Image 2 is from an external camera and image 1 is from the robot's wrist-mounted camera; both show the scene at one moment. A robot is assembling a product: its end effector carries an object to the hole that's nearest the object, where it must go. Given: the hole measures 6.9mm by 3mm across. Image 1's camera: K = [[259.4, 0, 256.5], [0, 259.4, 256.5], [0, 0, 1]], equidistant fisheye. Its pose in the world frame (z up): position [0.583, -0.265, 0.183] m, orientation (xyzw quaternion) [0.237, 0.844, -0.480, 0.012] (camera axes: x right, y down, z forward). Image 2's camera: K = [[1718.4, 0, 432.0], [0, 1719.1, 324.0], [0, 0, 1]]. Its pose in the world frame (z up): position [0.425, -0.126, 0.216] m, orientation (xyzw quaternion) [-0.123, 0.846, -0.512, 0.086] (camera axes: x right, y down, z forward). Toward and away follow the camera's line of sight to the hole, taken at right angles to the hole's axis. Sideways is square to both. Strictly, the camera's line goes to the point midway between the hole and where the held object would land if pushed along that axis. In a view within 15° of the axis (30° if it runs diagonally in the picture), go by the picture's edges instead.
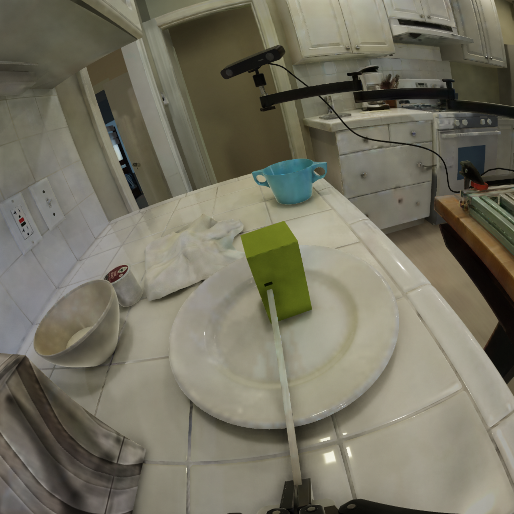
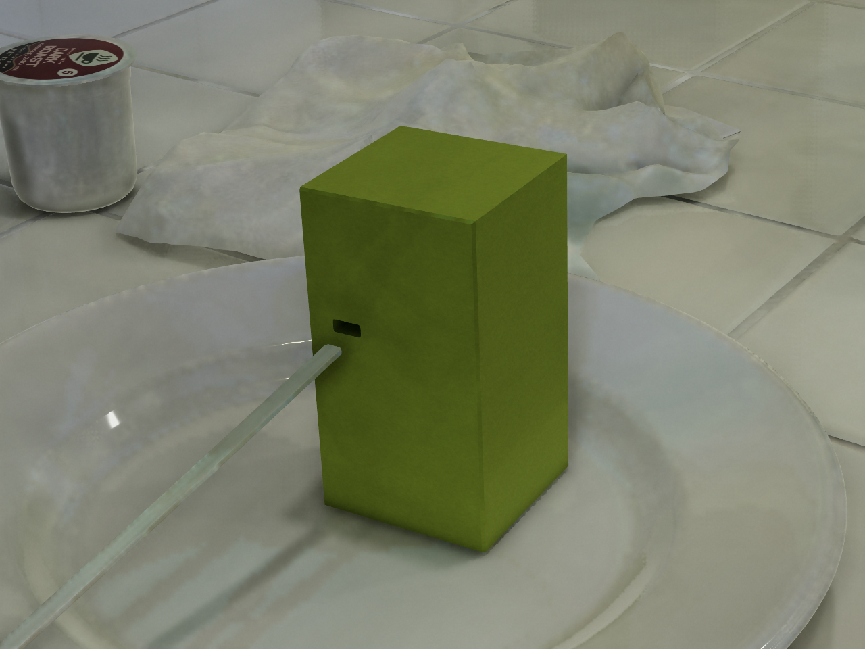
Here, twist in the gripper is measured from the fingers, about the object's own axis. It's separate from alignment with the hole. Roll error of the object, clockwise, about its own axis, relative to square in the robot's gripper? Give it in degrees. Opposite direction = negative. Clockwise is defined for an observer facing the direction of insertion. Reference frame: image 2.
-8
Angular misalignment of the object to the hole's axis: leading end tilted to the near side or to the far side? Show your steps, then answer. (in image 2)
If it were straight, the object would be seen about 44° from end-on
It's seen about 59° from end-on
Its back end leans 59 - 44 = 15° to the far side, so its leading end points to the near side
So: near side
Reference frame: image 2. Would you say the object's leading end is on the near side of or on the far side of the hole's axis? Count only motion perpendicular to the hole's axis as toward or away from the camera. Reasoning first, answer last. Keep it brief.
Image 2: leading end at (334, 348), hole at (346, 328)
Image 1: leading end at (269, 289), hole at (268, 284)
Let g be the gap along the axis, d the offset away from image 2's camera, and s the offset downward in image 2
s ≈ 1.8 mm
In image 2 it looks 4.5 mm out along the axis: 0.68 g + 0.73 d = 4.5
In image 1 it looks -0.7 mm across the axis (right is positive): -0.76 d + 0.65 s = -0.7
Solving: g = 4.0 mm, d = 2.5 mm
So: far side
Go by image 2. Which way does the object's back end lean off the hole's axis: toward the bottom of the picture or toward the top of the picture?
down
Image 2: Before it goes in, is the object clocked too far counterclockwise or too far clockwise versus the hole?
counterclockwise
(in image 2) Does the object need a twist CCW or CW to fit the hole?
It needs a 6° twist CW.
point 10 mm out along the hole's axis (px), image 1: (271, 291)
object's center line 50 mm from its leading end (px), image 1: (277, 346)
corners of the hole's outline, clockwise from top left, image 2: (332, 318), (360, 325), (361, 338), (333, 331)
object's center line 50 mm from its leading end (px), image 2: (169, 498)
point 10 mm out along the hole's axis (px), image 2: (320, 348)
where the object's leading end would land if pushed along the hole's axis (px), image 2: (345, 340)
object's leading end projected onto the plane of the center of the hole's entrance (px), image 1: (268, 286)
